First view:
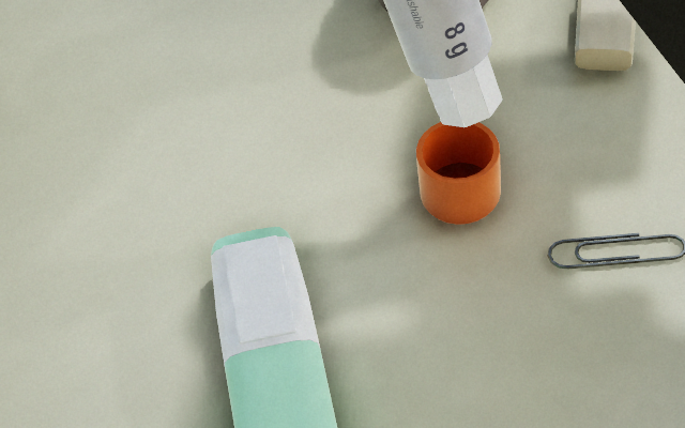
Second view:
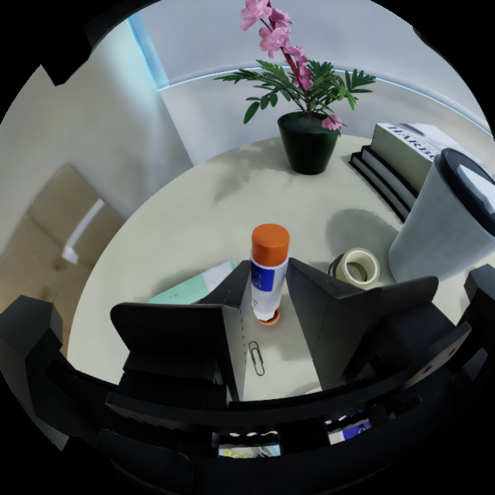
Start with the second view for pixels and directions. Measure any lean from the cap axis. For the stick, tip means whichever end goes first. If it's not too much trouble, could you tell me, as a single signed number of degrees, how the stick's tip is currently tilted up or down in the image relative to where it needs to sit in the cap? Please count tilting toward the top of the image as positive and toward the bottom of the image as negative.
-15°
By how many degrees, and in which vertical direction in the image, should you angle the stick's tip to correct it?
15° up
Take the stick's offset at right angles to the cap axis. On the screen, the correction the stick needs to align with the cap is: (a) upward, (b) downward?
(a) upward
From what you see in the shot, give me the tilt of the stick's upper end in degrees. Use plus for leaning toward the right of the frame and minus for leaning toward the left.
8°
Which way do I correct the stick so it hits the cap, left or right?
right
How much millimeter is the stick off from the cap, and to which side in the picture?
0.8 mm to the left
